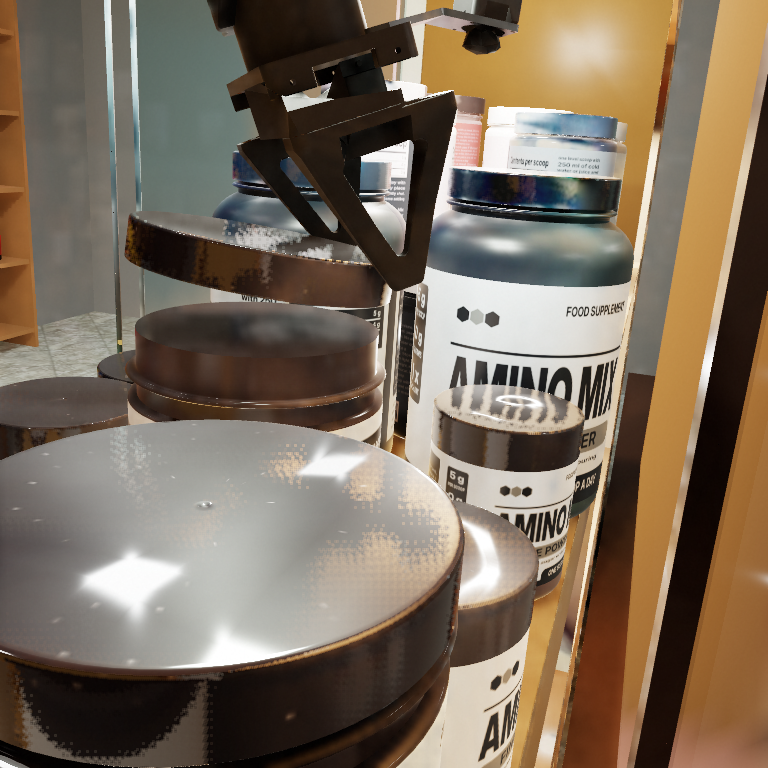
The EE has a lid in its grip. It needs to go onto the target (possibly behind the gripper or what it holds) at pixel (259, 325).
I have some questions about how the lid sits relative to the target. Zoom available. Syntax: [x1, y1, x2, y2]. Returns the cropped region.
[40, 100, 440, 500]
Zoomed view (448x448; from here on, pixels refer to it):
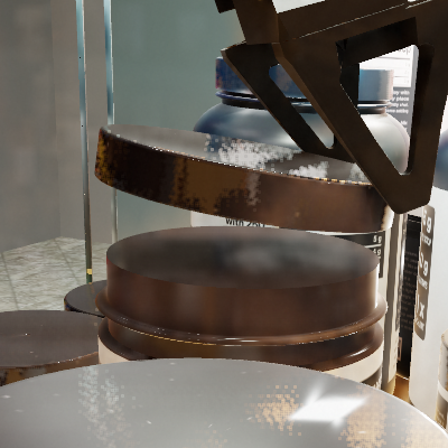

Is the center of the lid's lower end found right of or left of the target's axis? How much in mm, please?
right, 0.2 mm

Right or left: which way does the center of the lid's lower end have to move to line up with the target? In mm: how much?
left, 0.2 mm

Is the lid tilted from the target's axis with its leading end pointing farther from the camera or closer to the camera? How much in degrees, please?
closer, 2 degrees

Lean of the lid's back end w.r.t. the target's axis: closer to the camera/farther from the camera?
farther

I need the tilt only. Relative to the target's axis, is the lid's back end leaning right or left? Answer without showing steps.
right

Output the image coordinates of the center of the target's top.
x=246, y=252

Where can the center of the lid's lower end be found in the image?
x=247, y=198

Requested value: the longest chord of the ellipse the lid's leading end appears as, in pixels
300 px

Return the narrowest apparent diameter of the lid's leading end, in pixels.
41 px

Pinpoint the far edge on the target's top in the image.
x=246, y=226

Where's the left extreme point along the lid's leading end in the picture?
x=96, y=171

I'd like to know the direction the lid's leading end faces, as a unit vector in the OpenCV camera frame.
[-0.19, 0.95, 0.24]

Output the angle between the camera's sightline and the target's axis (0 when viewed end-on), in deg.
77 degrees

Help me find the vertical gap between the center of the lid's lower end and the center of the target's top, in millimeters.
23.7 mm

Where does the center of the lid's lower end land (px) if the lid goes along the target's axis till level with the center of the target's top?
x=246, y=252
